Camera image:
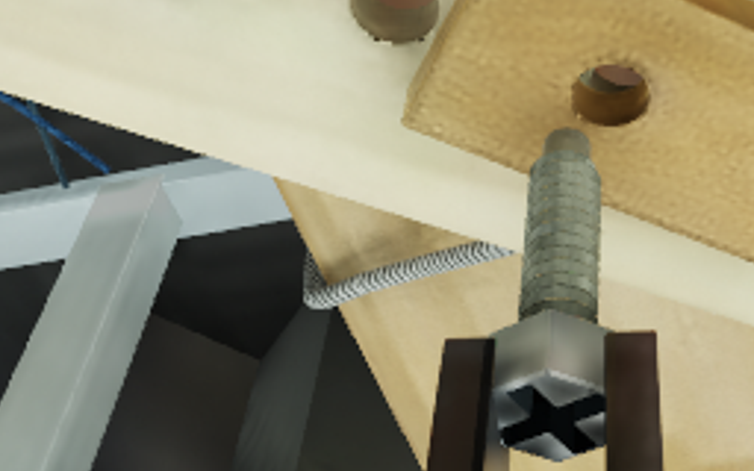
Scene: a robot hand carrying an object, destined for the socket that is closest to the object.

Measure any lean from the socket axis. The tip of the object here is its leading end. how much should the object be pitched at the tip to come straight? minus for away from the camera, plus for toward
-3°
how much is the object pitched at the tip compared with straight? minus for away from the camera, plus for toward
+3°
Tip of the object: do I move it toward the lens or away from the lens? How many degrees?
Away from the lens, 3°
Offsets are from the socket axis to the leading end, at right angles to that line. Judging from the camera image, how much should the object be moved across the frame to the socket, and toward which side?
6.6 mm toward the right
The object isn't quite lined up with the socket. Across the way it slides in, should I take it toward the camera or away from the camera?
toward
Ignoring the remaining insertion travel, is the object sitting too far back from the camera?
Yes.
